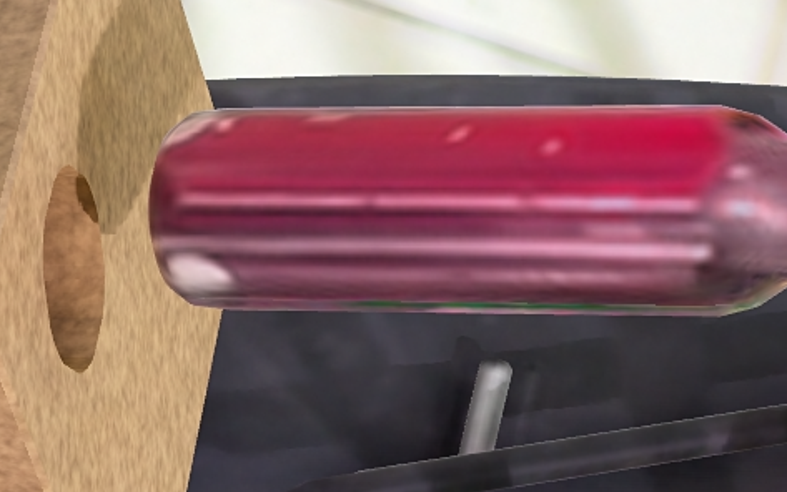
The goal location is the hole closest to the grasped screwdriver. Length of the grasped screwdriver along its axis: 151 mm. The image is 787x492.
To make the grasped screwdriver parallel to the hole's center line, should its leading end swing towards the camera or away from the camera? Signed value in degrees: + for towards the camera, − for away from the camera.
5.4
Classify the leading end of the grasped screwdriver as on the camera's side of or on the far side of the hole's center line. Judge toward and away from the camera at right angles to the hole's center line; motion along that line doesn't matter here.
Camera's side
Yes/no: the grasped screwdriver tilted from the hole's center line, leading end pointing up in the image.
Yes
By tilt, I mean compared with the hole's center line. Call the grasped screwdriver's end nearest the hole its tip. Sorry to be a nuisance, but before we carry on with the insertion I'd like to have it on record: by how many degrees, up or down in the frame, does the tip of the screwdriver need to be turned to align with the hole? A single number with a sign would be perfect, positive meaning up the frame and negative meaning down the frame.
-2.5°
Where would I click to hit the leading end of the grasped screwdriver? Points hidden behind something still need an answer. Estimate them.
x=161, y=208
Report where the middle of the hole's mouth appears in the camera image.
x=74, y=269
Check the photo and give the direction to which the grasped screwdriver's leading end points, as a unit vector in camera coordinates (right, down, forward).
[-0.93, -0.03, 0.37]
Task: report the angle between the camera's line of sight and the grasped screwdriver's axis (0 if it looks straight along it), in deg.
68.9
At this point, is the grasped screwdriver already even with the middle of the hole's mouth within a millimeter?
No
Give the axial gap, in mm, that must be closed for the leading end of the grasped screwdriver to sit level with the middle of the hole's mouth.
8.2 mm
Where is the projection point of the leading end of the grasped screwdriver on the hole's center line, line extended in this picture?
x=167, y=266
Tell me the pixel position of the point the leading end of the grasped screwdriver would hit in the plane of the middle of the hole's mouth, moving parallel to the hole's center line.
x=67, y=212
